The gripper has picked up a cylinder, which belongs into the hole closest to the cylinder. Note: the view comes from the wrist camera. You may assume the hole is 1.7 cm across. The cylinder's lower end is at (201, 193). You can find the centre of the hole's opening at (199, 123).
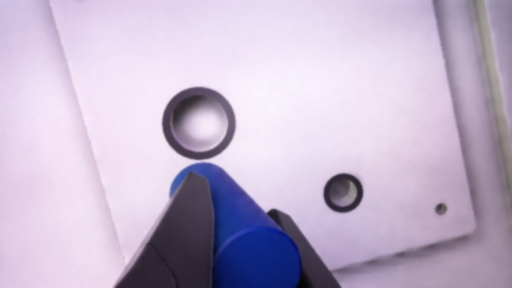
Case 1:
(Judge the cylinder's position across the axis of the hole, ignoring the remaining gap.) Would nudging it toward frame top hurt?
No
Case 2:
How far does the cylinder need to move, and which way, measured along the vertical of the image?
14.1 mm toward the top
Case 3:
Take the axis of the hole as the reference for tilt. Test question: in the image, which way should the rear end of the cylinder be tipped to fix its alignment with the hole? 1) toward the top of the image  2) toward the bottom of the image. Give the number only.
1
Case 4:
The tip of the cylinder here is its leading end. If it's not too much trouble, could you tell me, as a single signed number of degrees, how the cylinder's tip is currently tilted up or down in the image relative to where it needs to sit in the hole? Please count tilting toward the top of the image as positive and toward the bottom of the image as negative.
+4°
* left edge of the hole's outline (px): (170, 124)
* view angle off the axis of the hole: 6 degrees
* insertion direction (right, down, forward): [-0.07, -0.13, 0.99]
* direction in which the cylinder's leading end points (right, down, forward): [-0.28, -0.19, 0.94]
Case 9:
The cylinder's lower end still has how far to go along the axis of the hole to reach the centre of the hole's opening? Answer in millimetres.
Unclear from nearly end-on: probably 28 to 47 mm. A side view would help.
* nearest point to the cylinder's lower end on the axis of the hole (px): (195, 137)
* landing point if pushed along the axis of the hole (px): (204, 170)
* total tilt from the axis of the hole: 13 degrees
